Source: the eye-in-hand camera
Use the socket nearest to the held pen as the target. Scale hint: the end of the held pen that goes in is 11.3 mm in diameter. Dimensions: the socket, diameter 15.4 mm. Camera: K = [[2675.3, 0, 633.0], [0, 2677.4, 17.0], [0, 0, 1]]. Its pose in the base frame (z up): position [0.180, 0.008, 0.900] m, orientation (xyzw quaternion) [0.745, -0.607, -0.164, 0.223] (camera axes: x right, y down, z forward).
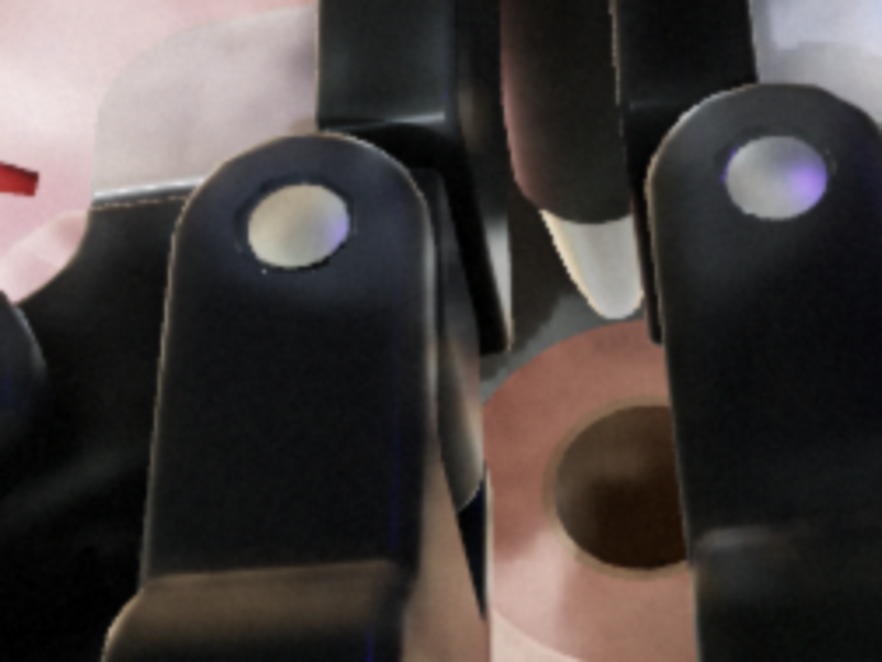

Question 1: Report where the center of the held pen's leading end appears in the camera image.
x=615, y=298

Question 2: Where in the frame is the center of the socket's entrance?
x=645, y=485

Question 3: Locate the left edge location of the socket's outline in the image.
x=554, y=503

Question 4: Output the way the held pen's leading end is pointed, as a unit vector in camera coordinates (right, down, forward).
[0.08, 0.63, 0.77]

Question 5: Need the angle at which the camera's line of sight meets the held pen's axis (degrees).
34°

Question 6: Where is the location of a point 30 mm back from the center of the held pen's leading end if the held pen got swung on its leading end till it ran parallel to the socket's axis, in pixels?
x=567, y=48

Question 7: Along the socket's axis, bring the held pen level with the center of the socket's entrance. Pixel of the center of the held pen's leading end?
x=654, y=500

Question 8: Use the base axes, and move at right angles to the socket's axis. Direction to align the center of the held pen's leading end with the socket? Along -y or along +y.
+y

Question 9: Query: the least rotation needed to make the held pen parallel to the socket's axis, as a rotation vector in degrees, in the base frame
[0, 0, 1]

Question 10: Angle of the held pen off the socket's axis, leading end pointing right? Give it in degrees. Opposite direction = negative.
-1

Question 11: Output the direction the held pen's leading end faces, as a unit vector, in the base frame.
[-0.91, -0.28, -0.32]

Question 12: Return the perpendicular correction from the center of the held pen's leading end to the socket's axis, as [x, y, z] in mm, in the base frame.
[0.2, 0.8, -1.4]

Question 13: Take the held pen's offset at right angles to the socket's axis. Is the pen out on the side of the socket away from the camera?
No

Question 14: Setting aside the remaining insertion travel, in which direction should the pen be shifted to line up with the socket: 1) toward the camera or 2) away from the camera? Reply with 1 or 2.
2

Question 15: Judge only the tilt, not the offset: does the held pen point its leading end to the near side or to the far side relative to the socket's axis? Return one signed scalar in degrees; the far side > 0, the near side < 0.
0

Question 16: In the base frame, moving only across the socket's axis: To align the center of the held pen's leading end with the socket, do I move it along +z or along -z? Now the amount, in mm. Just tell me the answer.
-z, 1.4 mm
